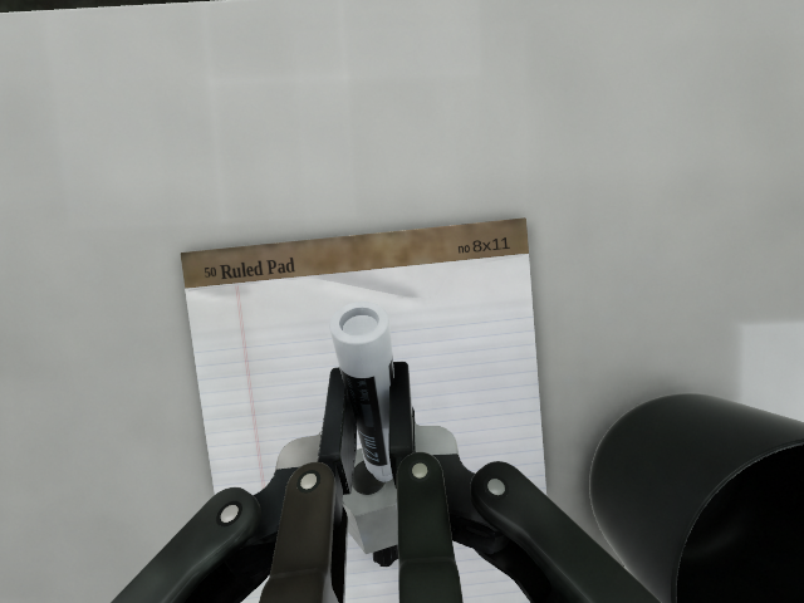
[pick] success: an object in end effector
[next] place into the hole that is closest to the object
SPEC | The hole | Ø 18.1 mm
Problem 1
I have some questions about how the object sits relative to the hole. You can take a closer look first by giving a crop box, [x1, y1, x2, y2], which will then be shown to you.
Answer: [310, 390, 490, 570]
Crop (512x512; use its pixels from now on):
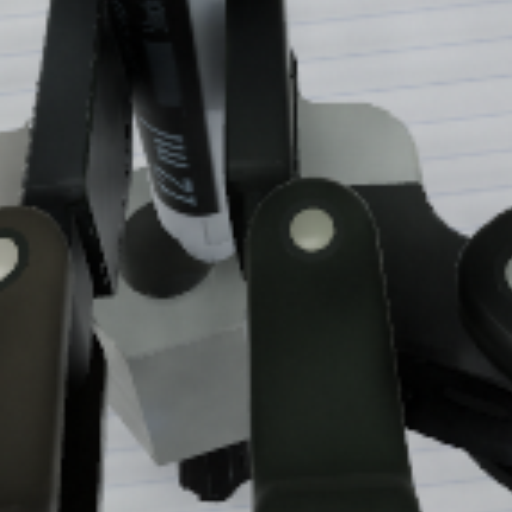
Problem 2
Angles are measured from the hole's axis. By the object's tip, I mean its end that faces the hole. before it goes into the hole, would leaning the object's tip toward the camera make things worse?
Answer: no
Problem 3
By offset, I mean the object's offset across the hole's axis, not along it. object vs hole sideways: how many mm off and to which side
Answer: 8.3 mm, right
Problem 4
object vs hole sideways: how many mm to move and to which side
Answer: 8.3 mm, left
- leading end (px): [212, 225]
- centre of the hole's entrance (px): [167, 245]
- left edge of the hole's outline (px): [115, 259]
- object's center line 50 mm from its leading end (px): [186, 76]
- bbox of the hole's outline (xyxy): [115, 197, 218, 298]
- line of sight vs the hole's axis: 30°
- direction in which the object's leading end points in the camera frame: [0.04, 0.74, 0.67]
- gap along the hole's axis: 3.5 mm
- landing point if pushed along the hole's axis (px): [214, 236]
